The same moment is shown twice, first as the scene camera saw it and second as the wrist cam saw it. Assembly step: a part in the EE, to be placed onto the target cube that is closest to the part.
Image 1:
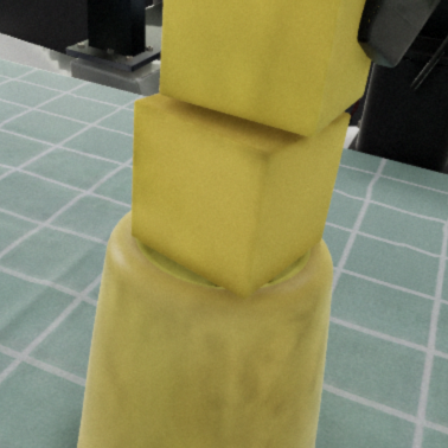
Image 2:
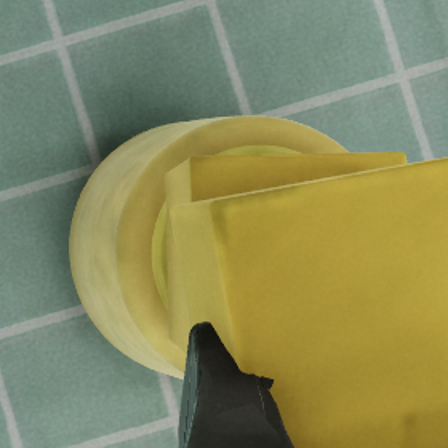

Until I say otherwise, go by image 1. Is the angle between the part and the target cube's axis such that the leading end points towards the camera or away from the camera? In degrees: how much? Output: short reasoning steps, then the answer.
If it were straight, the part would be seen about 71° from end-on
It's seen about 73° from end-on
Its tail end leans 73 - 71 = 2° away from the camera, so its leading end points towards the camera
Answer: 2 degrees towards
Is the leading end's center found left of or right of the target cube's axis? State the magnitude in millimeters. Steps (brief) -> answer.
Leading end at (266, 96), target cube at (246, 106)
Gap along the axis ≈ 1.6 mm
Pushed straight on, it lands at (265, 103)
Its miss has a component of 18.6 px right
Scale that way ≈ 4.54 px/mm
Offset = 18.6 / 4.54 = 4.1 mm
Answer: 4.1 mm right
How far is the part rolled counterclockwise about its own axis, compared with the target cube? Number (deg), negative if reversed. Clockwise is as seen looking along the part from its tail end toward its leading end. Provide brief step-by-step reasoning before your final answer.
Across its leading end, its midline runs from (198, 78) to (340, 116)
Matched to the target cube, that would run from (205, 75) to (335, 119)
So it's rolled about 9° counterclockwise
Answer: +9
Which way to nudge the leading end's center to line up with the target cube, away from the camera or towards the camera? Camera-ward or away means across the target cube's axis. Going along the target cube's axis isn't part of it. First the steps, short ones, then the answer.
Image 1: leading end at (266, 96), target cube at (246, 106)
Image 2: leading end at (296, 293), target cube at (302, 259)
Let g be the gap along the axis, d the offset away from image 1's camera, and s the offset to the right in image 1
s ≈ 4.1 mm
In image 1 it looks 2.8 mm out along the axis: 0.94 g + 0.35 d - 0.01 s = 2.8
In image 2 it looks 5.4 mm across the axis (down is positive): 0.79 d + 0.62 s = 5.4
Solving: g = 1.7 mm, d = 3.6 mm
Answer: towards
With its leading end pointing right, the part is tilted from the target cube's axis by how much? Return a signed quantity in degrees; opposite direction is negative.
0
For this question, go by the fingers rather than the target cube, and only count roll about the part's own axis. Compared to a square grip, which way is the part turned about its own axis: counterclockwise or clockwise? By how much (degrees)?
12 degrees counterclockwise
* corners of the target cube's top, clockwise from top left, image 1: (131, 99), (230, 70), (353, 113), (268, 156)
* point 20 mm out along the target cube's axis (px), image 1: (258, 10)
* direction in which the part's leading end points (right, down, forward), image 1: [-0.11, 0.85, 0.52]
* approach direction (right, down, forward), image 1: [-0.11, 0.83, 0.54]
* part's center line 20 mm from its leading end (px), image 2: (340, 306)
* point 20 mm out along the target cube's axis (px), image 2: (343, 263)
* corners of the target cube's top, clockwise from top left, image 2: (189, 154), (409, 150), (417, 367), (194, 369)
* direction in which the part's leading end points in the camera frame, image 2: [0.01, 0.04, 1.00]
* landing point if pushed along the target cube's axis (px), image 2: (293, 293)
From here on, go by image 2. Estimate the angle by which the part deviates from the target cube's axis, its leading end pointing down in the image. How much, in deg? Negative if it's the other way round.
-1
